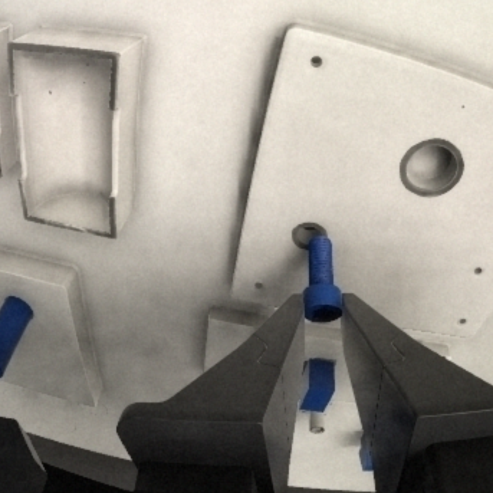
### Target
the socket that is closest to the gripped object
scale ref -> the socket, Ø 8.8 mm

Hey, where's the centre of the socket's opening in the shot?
(309, 236)

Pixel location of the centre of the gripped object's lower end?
(320, 242)

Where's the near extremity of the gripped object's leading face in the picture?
(320, 235)

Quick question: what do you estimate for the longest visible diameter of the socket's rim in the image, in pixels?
25

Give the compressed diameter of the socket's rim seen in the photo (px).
19

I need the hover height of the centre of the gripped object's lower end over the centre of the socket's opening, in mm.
3.5

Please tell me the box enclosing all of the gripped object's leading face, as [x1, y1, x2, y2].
[308, 235, 331, 249]

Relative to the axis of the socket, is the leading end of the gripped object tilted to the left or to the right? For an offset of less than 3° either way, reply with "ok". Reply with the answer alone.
ok

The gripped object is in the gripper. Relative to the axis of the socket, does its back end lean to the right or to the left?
right

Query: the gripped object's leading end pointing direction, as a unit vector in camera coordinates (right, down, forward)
[-0.06, -0.82, 0.57]

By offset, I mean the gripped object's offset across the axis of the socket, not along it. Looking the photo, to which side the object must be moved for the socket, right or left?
Left

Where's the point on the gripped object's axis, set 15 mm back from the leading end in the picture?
(321, 279)

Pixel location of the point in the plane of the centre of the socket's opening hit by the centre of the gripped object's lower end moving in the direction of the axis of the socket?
(320, 236)

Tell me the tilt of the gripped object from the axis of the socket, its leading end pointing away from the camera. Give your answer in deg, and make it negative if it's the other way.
-15

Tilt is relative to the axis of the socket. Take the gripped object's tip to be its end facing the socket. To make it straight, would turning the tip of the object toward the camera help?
No

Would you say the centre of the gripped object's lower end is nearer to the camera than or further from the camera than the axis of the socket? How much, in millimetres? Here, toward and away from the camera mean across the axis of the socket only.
0.0 mm

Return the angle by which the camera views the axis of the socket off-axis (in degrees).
38
